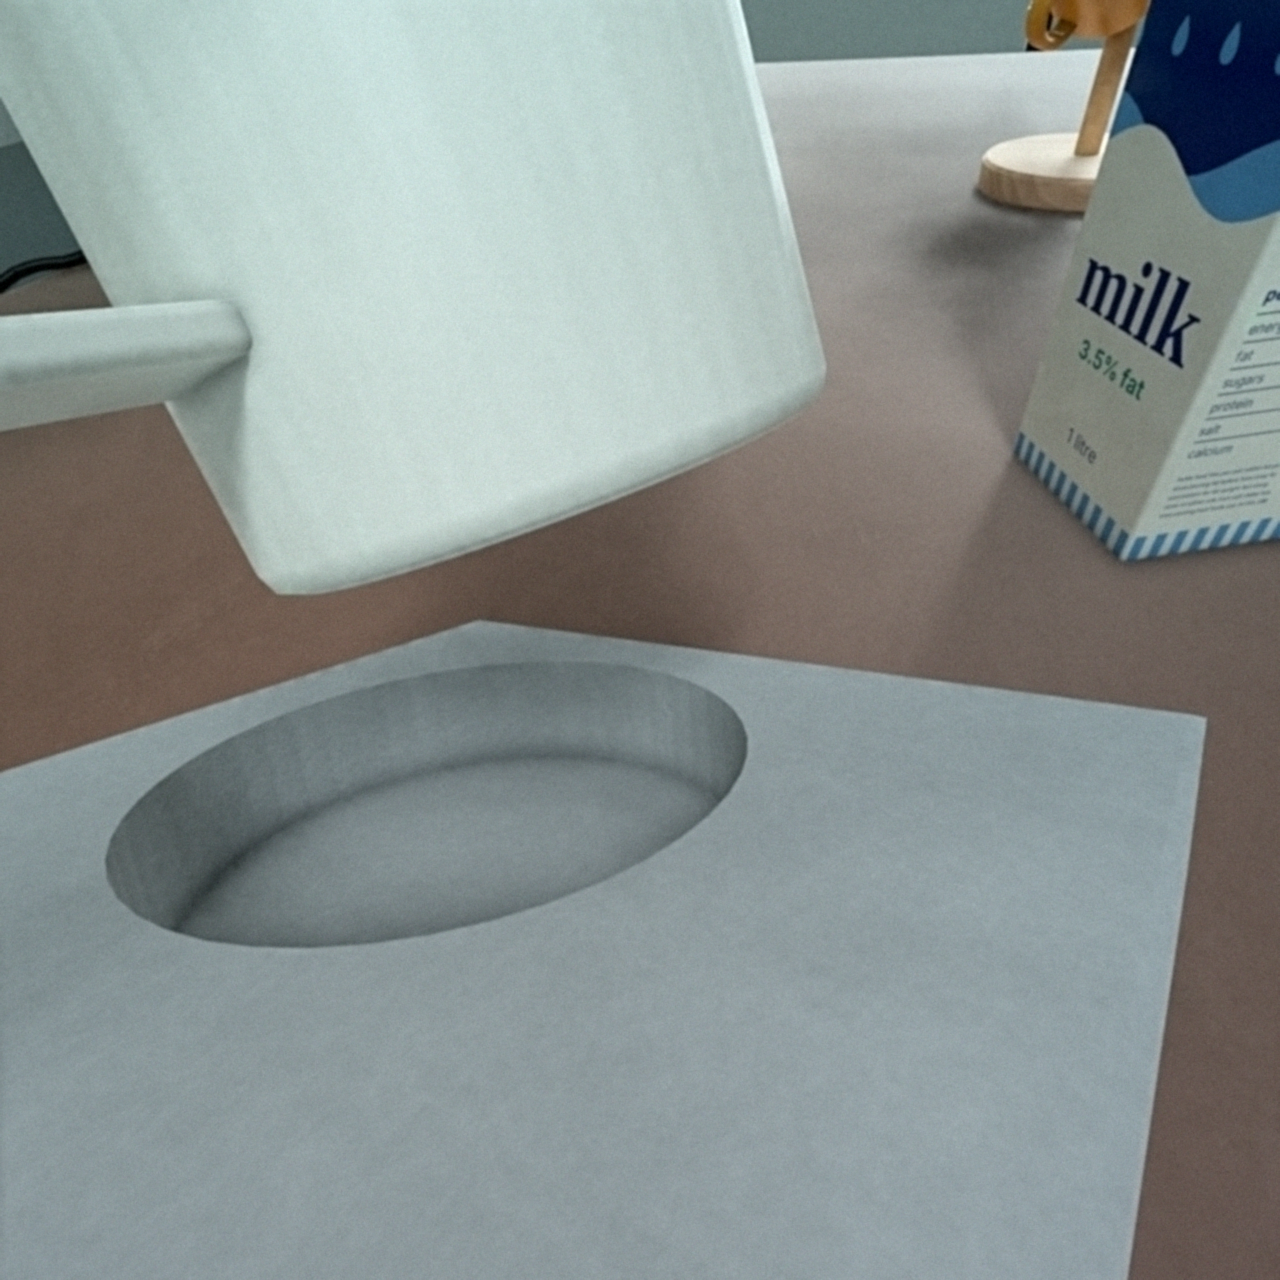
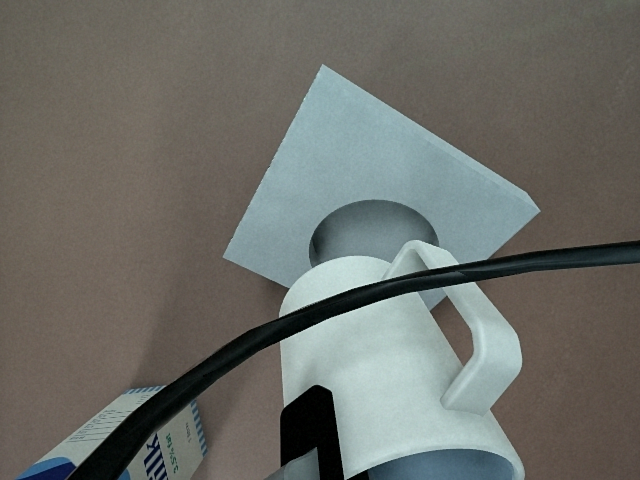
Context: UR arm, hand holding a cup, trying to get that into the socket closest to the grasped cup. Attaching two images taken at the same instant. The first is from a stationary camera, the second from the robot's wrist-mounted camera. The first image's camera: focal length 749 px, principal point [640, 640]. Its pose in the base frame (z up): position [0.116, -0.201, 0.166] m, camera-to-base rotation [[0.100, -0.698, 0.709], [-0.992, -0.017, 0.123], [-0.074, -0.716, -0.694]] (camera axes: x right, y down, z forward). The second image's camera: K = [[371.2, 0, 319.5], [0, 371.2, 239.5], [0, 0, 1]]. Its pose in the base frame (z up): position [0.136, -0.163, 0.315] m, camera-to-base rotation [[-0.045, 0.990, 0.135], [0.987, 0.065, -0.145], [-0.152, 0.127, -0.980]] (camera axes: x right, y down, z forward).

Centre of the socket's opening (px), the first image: [453, 752]
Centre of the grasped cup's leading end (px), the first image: [554, 491]
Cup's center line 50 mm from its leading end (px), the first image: [405, 98]
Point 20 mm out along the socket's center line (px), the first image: [429, 611]
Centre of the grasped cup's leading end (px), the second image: [347, 310]
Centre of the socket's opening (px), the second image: [372, 256]
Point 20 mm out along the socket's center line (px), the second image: [373, 277]
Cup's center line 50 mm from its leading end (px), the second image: [370, 383]
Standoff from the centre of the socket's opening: 33 mm
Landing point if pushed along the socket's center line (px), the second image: [348, 273]
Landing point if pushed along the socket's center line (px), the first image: [579, 708]
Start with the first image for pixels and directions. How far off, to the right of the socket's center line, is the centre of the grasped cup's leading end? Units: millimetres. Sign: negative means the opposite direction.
19
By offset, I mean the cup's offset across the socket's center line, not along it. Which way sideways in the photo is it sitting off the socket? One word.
right
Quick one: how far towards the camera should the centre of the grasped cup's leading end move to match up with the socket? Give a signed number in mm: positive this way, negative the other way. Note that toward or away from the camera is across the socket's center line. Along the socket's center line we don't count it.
9
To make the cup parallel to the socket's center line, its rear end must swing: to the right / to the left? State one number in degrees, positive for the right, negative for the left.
14.3
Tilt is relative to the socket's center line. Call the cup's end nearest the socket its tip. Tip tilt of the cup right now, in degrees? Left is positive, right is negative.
-14.3°
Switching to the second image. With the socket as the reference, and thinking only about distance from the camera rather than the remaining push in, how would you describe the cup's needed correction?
Closer to the camera
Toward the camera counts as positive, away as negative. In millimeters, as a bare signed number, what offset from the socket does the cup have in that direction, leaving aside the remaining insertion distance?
-14
